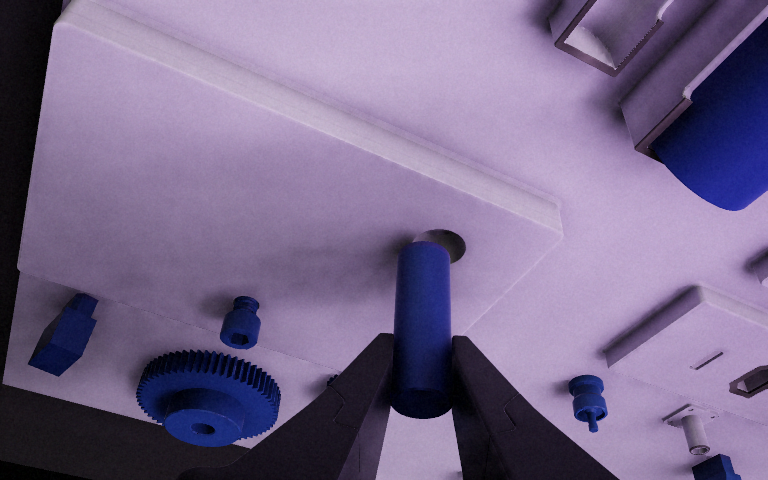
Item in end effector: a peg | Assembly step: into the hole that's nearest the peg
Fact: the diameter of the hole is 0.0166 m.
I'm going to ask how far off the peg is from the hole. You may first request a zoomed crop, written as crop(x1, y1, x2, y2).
crop(250, 180, 520, 450)
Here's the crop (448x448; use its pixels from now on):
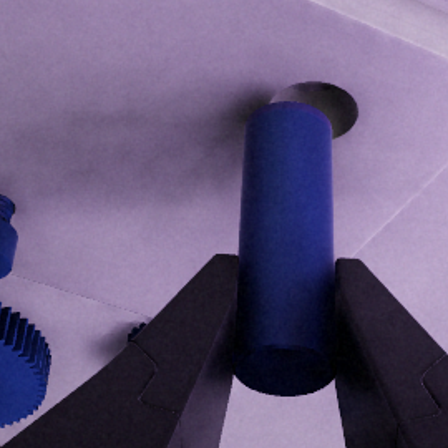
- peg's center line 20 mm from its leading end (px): (286, 217)
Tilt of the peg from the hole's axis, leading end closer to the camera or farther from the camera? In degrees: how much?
1 degree closer
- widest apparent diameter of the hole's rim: 89 px
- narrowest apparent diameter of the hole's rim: 60 px
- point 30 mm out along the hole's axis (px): (313, 243)
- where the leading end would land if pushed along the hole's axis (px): (288, 102)
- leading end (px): (288, 128)
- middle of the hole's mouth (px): (312, 113)
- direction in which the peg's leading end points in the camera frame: [0.06, -0.74, 0.67]
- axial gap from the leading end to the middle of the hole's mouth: 7 mm
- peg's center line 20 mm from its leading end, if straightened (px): (287, 215)
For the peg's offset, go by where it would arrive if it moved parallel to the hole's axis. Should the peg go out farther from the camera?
Yes
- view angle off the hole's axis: 47 degrees
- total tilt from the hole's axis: 1 degree
